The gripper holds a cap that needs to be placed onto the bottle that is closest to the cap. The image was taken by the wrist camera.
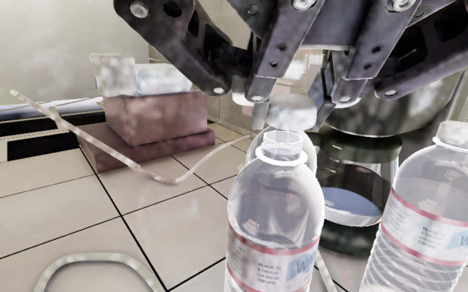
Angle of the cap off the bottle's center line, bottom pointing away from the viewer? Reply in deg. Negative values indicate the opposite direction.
9
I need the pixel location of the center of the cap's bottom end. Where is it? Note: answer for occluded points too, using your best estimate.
(288, 119)
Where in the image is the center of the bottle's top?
(283, 136)
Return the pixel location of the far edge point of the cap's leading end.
(289, 110)
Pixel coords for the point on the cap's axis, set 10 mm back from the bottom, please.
(291, 103)
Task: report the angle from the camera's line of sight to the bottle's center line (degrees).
71
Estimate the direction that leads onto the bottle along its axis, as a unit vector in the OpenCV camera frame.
[-0.04, 0.92, 0.38]
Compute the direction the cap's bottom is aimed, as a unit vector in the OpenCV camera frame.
[-0.02, 0.86, 0.51]
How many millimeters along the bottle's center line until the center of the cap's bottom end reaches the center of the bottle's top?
10.8 mm
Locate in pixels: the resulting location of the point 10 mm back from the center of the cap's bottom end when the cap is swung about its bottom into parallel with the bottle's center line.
(291, 102)
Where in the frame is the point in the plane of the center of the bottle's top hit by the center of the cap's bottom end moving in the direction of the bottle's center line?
(286, 136)
